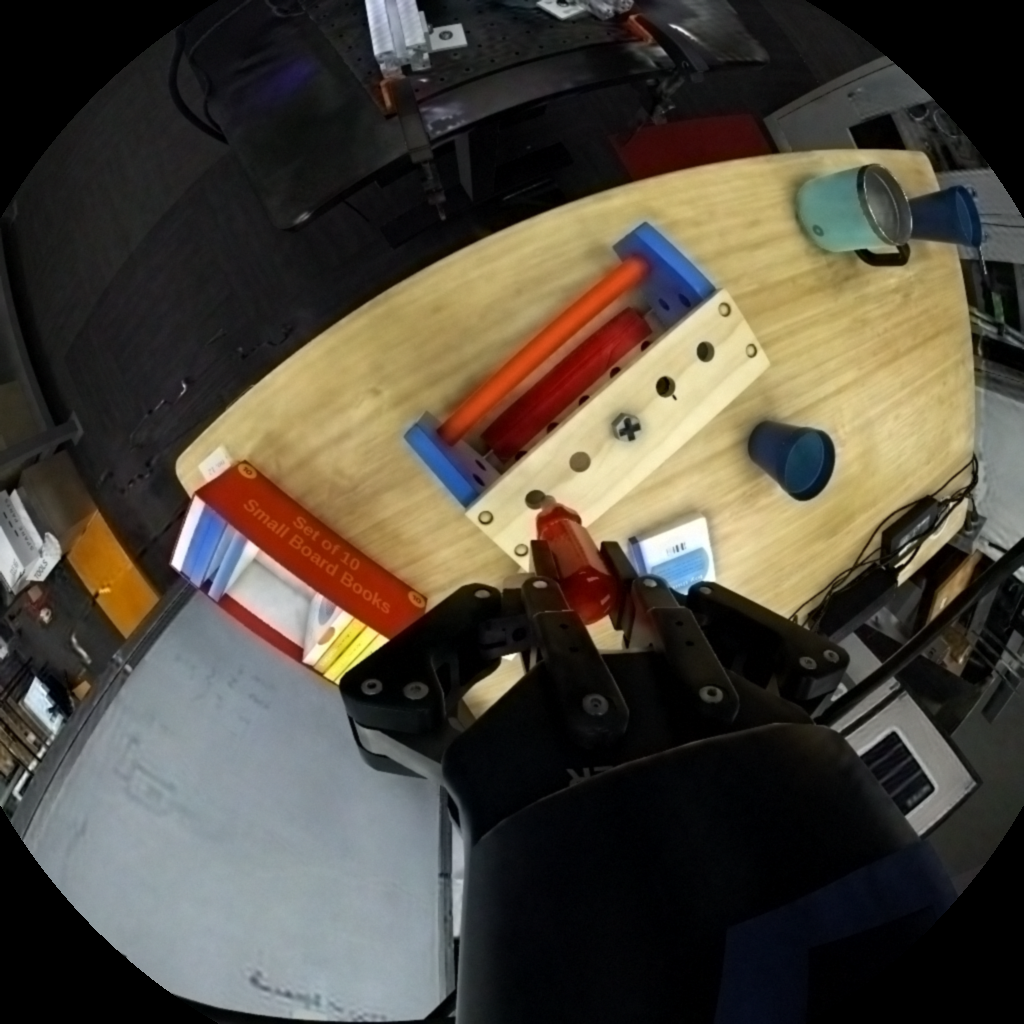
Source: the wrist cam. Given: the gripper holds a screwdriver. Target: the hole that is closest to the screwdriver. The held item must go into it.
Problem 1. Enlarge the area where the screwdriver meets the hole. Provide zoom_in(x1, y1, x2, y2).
zoom_in(500, 440, 600, 540)
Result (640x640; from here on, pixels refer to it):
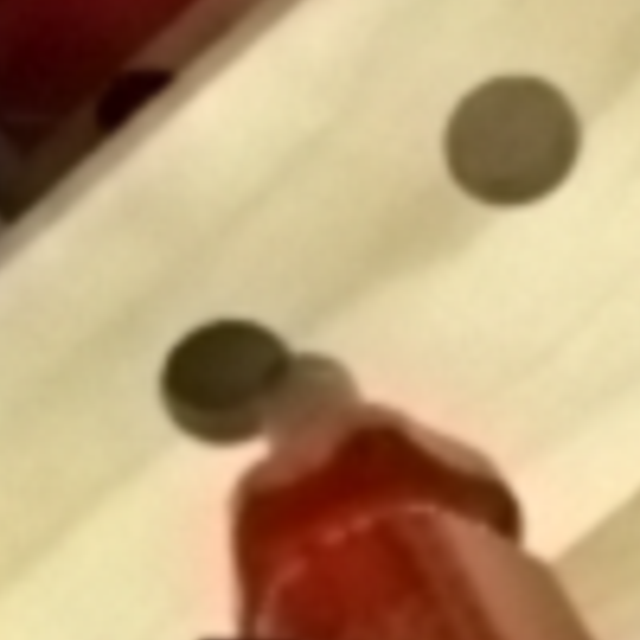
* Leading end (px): (293, 369)
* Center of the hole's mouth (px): (229, 383)
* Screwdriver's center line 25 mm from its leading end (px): (324, 444)
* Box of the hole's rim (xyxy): [162, 320, 296, 444]
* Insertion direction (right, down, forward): [-0.06, -0.41, 0.91]
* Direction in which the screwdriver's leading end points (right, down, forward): [-0.04, -0.31, 0.95]
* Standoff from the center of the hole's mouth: 16.3 mm
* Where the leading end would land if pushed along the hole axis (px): (273, 311)
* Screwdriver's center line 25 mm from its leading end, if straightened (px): (330, 470)
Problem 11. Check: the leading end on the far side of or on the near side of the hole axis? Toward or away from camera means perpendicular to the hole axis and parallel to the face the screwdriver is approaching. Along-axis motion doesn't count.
Near side
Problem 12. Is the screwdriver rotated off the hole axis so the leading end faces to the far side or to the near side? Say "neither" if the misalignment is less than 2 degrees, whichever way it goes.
Far side
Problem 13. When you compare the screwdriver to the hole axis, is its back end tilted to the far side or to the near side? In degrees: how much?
Near side, 6 degrees
